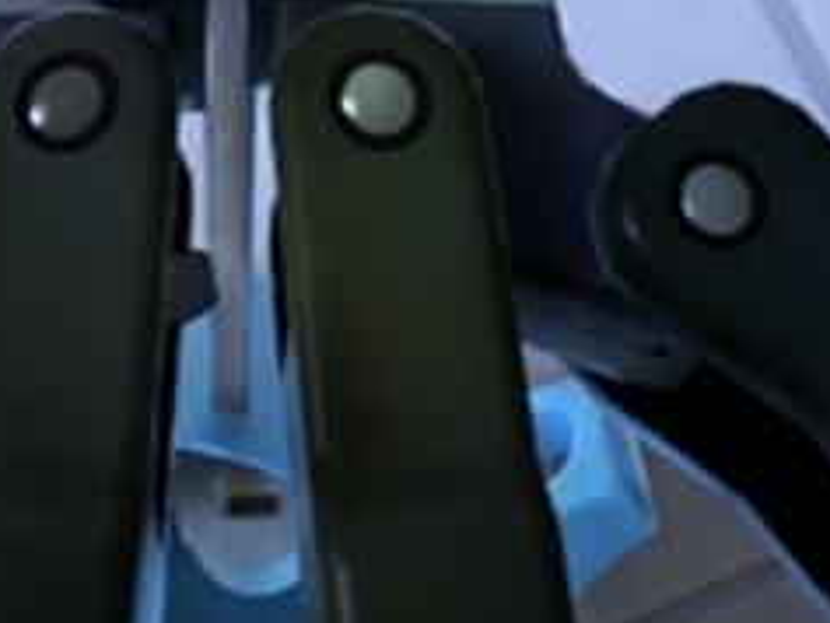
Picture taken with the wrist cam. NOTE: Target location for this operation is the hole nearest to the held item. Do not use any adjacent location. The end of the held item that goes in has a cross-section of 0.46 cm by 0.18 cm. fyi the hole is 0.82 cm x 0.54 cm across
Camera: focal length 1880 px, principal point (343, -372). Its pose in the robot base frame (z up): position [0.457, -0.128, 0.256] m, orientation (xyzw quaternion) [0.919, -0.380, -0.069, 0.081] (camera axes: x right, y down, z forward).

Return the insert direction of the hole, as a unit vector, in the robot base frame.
[-0.51, -0.47, -0.72]
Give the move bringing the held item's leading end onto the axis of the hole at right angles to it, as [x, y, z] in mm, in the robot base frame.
[-2.3, -4.0, 4.3]
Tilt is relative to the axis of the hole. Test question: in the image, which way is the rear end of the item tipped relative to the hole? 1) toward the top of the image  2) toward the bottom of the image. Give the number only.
1
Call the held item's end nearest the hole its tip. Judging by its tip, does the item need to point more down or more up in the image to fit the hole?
up
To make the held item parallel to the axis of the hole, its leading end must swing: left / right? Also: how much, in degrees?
right, 4°
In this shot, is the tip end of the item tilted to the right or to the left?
It's tilted to the left.
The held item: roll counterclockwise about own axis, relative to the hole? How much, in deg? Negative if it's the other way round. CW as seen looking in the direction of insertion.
-8
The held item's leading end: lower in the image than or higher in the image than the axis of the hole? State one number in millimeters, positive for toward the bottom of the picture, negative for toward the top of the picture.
-6.2
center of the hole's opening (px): (246, 493)
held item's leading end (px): (229, 411)
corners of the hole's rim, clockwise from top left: (214, 473), (278, 470), (279, 515), (215, 518)
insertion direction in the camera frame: [0.02, 0.54, 0.84]
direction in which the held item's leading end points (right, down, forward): [-0.05, 0.64, 0.77]
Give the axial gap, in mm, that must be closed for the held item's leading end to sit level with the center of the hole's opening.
Can't tell exactly from nearly end-on: roughly 14 to 42 mm. A look from the side would help.
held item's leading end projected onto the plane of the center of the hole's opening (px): (241, 442)
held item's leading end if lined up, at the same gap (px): (235, 466)
